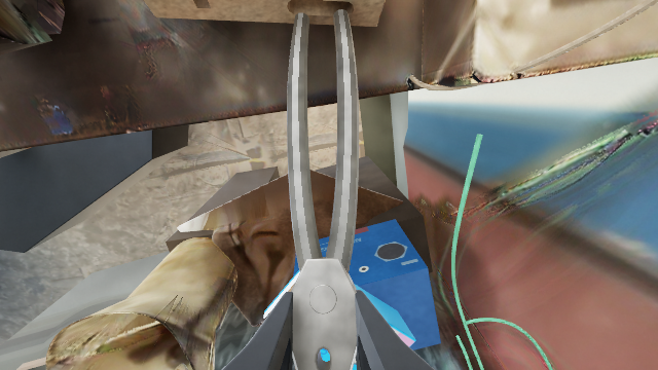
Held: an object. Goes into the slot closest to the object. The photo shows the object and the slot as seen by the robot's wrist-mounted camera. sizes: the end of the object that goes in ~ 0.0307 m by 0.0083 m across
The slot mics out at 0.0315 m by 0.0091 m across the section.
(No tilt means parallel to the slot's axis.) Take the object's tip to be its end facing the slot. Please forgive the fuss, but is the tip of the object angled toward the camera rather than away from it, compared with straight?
No
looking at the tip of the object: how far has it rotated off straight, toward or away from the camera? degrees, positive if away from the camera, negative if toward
+3°
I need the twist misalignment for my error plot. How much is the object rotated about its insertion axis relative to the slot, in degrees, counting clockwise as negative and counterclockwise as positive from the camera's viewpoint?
8°
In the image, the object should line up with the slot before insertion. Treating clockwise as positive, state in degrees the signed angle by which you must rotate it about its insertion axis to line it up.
+8°
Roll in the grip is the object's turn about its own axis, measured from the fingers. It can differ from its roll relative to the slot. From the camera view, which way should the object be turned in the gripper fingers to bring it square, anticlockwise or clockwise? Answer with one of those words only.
clockwise
